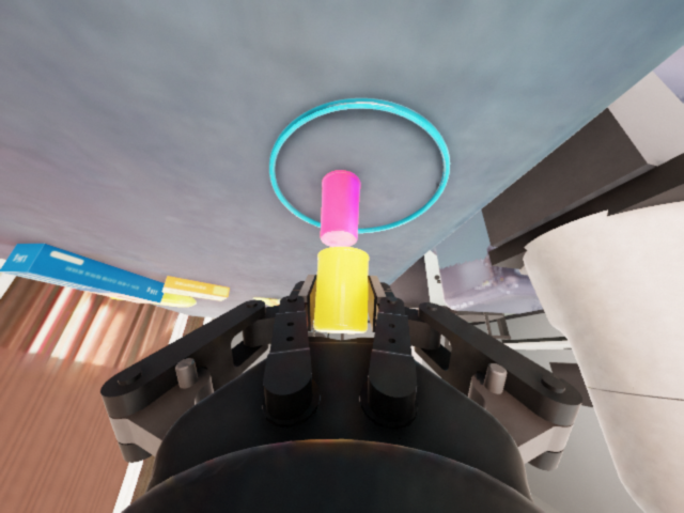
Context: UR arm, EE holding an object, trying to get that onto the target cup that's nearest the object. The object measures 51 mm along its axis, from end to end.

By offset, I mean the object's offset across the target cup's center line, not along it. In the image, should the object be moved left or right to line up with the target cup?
Left

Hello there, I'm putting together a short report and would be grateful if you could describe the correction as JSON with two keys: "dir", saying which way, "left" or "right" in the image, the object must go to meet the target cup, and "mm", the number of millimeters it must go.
{"dir": "left", "mm": 3.8}

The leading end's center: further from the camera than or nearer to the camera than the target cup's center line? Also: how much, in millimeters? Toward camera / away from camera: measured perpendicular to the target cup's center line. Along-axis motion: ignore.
1.3 mm nearer

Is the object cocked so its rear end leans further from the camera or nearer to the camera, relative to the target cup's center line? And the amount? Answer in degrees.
1 deg further

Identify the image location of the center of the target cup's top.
(338, 240)

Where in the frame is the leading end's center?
(343, 257)

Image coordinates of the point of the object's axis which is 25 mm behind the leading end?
(341, 291)

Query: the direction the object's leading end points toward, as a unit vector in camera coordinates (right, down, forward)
[0.04, -0.92, 0.39]

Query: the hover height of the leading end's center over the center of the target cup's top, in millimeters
14.2

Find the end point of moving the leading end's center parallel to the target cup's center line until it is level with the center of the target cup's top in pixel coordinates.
(343, 240)

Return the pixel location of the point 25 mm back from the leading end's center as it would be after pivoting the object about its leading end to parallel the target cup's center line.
(342, 290)

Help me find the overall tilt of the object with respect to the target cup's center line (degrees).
1
